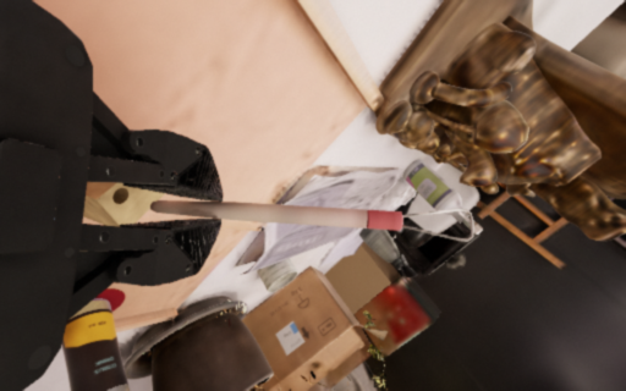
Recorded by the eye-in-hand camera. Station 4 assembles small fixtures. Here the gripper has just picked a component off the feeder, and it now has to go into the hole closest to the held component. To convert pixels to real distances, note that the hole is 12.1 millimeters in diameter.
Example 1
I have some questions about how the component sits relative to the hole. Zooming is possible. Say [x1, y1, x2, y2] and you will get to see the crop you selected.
[70, 170, 200, 300]
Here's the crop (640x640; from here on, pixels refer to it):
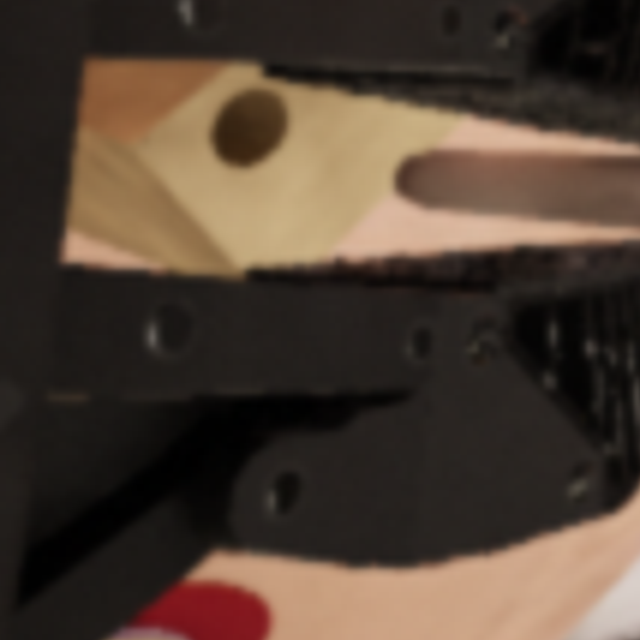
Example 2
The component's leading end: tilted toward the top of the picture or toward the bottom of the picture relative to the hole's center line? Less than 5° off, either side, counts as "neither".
down
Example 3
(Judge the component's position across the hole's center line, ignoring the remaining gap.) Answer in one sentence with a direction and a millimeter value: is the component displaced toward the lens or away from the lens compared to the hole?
It is displaced 2 mm away from the lens.
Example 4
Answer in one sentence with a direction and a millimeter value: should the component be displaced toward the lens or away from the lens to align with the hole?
It should be displaced 2 mm toward the lens.
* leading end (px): (408, 178)
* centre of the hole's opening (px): (251, 127)
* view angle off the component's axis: 56°
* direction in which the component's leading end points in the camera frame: [-1.00, -0.05, 0.07]
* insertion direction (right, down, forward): [-0.93, -0.27, 0.25]
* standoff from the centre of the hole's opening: 26 mm
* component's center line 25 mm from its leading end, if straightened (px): (551, 228)
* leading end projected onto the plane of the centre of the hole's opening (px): (266, 128)
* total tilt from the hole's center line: 16°
